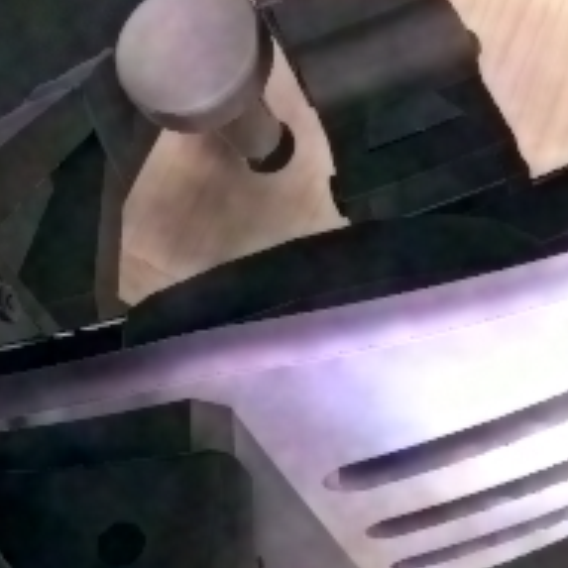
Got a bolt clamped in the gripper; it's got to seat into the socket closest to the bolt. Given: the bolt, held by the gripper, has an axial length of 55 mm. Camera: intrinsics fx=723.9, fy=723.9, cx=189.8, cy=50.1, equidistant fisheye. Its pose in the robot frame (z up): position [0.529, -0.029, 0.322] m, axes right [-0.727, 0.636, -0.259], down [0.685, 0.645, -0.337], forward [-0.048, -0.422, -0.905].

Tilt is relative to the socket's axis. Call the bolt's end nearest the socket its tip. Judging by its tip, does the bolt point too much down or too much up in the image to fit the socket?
down
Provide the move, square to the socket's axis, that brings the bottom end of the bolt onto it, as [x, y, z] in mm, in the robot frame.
[-0.1, 3.4, 0.0]
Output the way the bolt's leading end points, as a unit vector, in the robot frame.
[0.02, 0.18, -0.98]
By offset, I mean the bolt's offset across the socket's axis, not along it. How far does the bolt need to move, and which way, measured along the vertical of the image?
2.5 mm toward the bottom
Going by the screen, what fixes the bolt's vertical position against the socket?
Bring it lower
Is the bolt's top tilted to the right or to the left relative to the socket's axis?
left
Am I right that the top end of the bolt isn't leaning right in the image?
Yes
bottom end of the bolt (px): (256, 134)
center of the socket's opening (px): (266, 145)
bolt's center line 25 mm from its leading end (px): (228, 98)
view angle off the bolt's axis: 27°
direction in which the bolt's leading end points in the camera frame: [0.35, 0.46, 0.82]
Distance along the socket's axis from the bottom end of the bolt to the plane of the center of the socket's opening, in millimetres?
Can't tell exactly from this far: roughly 0 to 12 mm. A closer look would help.
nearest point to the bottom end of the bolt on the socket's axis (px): (264, 143)
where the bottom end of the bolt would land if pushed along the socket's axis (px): (258, 137)
